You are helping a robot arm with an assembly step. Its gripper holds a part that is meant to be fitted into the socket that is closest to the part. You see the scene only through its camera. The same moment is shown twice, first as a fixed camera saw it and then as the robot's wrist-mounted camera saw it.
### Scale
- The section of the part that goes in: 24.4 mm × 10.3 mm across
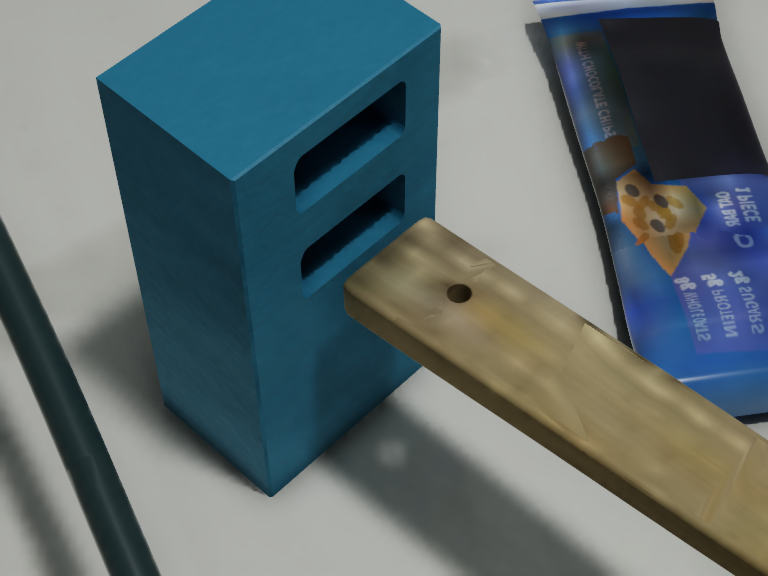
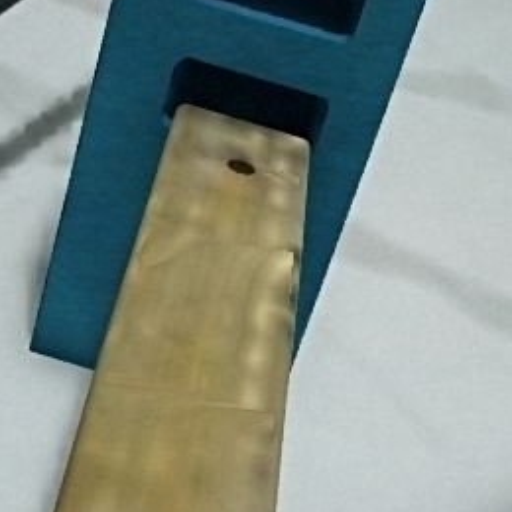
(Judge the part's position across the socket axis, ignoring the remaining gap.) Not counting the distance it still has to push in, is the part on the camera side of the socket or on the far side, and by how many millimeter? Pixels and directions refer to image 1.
On the far side, 2.1 mm.
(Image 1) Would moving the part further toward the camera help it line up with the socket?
Yes
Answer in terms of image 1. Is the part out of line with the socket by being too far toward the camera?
No
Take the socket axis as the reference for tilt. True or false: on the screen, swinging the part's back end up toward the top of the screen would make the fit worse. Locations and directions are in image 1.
True
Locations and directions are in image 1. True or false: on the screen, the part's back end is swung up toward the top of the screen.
True
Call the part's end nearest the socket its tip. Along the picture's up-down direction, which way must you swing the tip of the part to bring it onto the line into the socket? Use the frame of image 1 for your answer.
Upward
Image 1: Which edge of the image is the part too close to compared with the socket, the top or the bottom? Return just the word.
bottom
